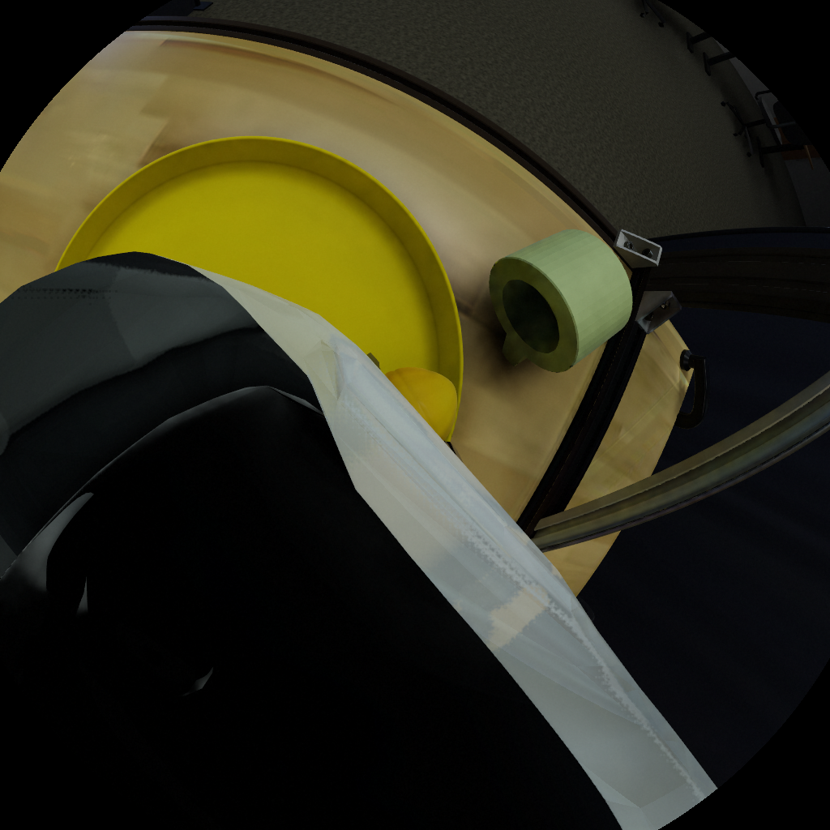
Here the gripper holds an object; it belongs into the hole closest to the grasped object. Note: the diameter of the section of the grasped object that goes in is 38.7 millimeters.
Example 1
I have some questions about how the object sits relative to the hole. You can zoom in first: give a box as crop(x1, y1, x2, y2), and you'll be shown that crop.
crop(370, 170, 620, 420)
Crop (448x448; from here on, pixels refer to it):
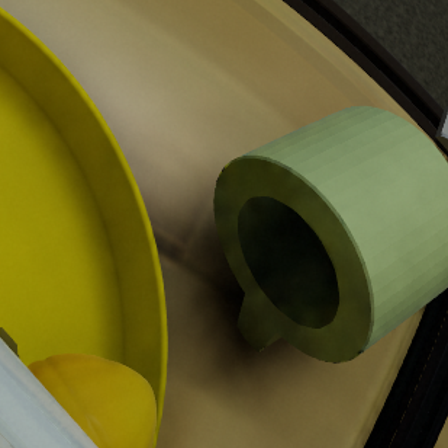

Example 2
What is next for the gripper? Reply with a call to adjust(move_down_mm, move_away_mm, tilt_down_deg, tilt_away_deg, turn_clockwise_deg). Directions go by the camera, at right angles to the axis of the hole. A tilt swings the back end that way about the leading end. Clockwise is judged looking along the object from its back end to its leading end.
adjust(-7.6, 3.6, 1, -4, 0)
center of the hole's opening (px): [285, 263]
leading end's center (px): [148, 386]
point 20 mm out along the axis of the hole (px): [229, 298]
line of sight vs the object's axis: 79.8°
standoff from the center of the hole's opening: 51.4 mm
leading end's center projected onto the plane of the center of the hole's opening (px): [307, 284]
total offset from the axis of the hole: 8.4 mm
